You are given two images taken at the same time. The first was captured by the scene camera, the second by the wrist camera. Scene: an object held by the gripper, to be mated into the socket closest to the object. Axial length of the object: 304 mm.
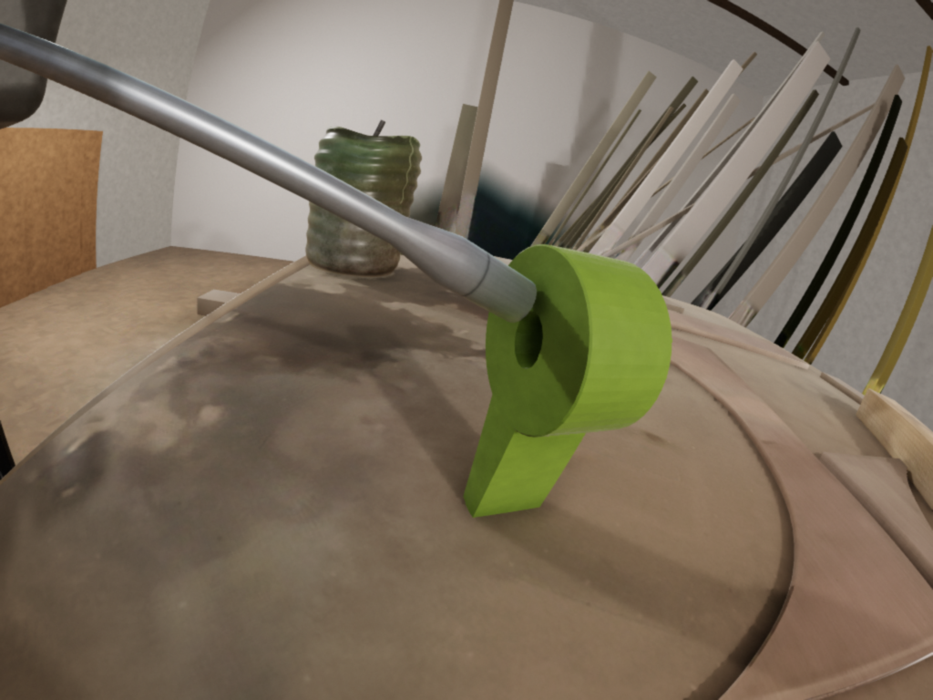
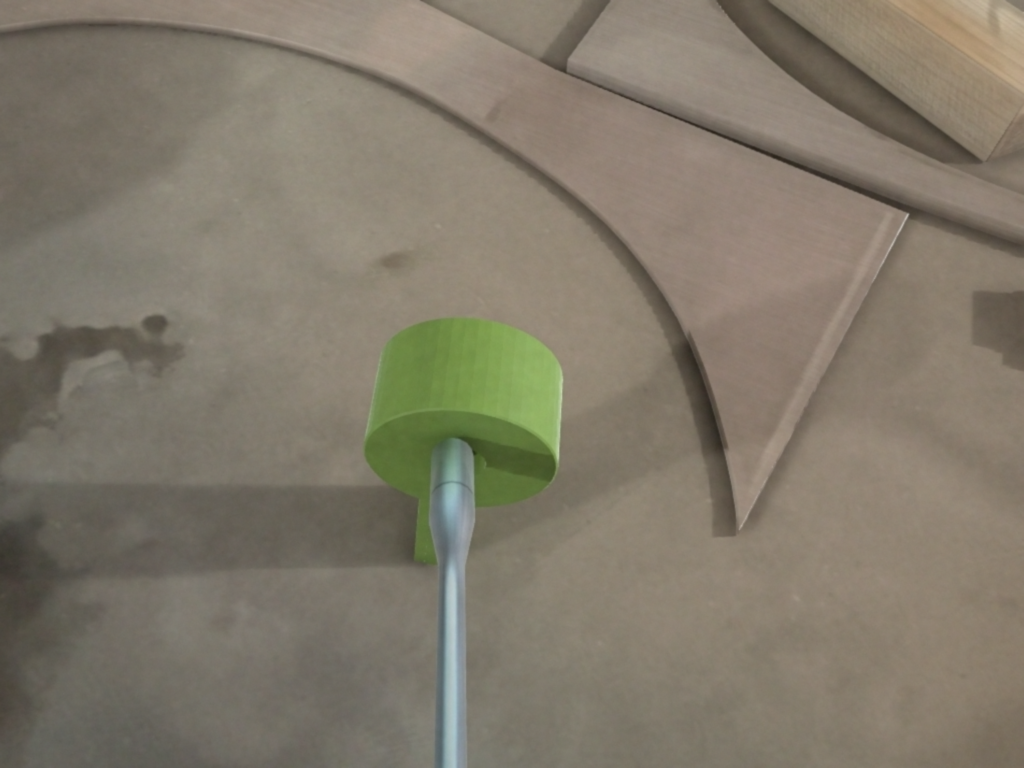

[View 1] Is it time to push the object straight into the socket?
Not yet. Swing the object's back end 17 deg down in the image and 12 deg away from the camera, pivoting on its leading end. Shift the object 12.3 mm down in the image and 1.7 mm away from the camera. Then push it straight in.
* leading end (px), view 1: (520, 301)
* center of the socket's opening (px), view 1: (527, 340)
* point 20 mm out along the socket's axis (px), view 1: (473, 337)
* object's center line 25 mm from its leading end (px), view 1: (461, 269)
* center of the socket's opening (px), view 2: (460, 462)
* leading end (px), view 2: (452, 456)
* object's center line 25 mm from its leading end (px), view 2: (451, 511)
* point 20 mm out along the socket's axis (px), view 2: (453, 517)
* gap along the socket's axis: 5.0 mm
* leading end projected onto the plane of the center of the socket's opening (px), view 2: (454, 443)
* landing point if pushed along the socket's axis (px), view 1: (533, 303)
